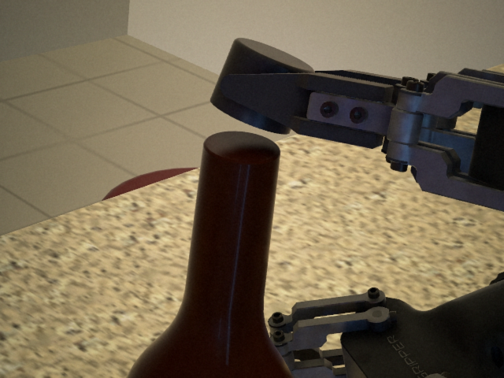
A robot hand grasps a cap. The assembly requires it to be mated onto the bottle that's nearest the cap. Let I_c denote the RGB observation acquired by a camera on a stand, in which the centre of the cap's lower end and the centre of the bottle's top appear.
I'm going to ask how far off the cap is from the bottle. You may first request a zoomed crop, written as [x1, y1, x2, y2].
[160, 50, 320, 210]
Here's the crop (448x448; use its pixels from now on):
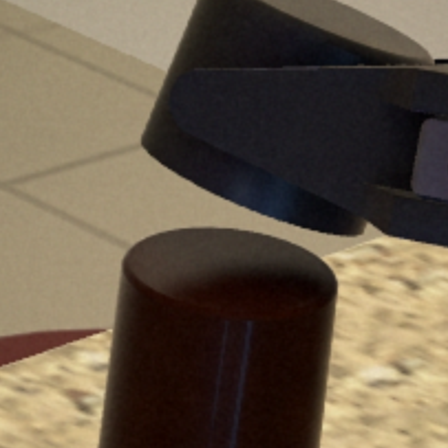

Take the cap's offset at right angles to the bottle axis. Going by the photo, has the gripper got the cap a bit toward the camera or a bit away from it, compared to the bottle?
A bit away from the camera, 3.8 mm.

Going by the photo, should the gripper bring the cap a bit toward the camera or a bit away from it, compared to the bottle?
A bit toward the camera, 3.8 mm.

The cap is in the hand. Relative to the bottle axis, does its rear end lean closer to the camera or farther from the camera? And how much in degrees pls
10° farther

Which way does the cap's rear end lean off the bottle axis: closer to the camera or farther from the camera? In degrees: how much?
10° farther

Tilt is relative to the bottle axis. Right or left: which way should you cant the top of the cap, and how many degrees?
Left, 15 degrees

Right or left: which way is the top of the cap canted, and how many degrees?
Right, 15 degrees
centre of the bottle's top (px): (230, 268)
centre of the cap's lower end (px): (253, 184)
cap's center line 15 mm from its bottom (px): (297, 77)
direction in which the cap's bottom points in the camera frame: [-0.38, 0.89, 0.25]
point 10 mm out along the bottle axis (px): (239, 197)
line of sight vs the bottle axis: 66°
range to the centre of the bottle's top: 41.7 cm
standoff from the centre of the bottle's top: 10.4 mm
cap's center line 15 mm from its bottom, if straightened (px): (266, 75)
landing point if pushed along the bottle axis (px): (244, 258)
